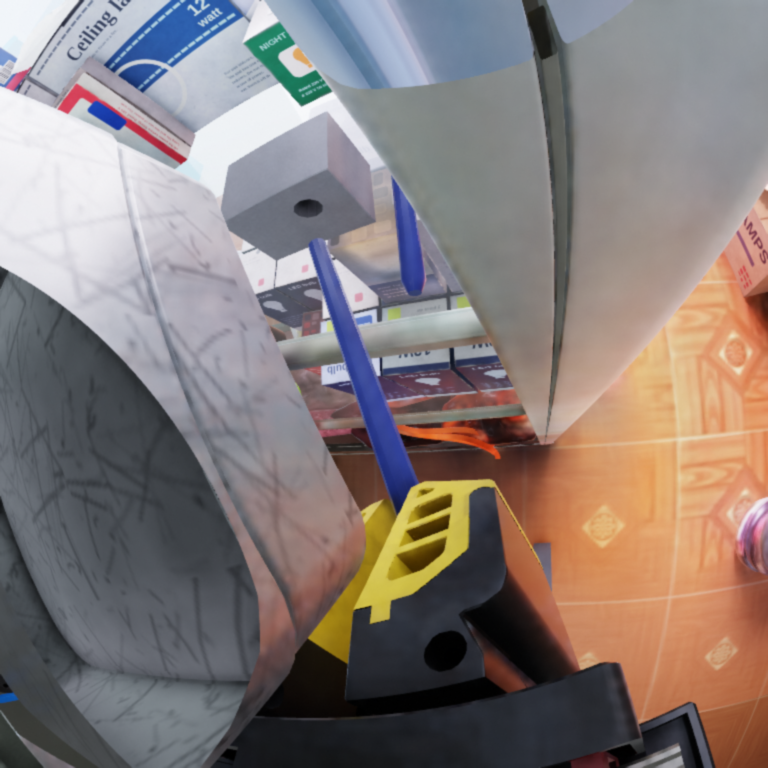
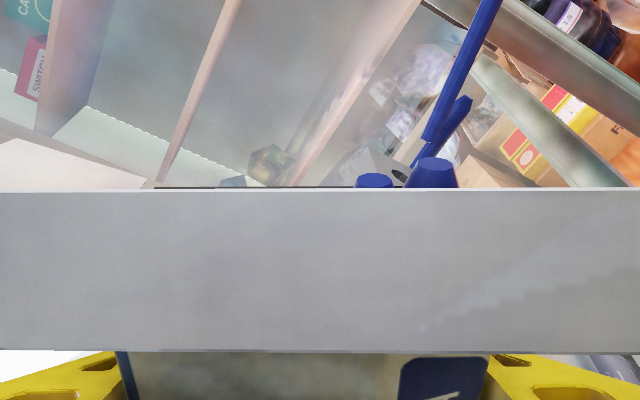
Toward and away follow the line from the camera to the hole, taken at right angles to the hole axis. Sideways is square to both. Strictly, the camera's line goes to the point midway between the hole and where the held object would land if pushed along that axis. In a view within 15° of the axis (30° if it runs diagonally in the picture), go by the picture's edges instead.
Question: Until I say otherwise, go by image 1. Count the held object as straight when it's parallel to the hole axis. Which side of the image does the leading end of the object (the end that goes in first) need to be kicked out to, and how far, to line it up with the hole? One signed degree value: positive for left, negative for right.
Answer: -12°
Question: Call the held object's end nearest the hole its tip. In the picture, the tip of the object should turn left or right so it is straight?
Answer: right
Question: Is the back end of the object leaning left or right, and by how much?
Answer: Right, 12°
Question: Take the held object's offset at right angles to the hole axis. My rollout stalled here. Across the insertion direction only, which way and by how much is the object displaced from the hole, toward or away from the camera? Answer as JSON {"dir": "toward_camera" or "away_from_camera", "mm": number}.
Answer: {"dir": "toward_camera", "mm": 0.8}
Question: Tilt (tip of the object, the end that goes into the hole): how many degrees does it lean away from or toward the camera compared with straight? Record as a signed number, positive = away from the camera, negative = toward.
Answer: 13°
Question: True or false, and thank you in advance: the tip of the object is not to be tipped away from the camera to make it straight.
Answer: True
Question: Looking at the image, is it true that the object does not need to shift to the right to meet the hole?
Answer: Yes
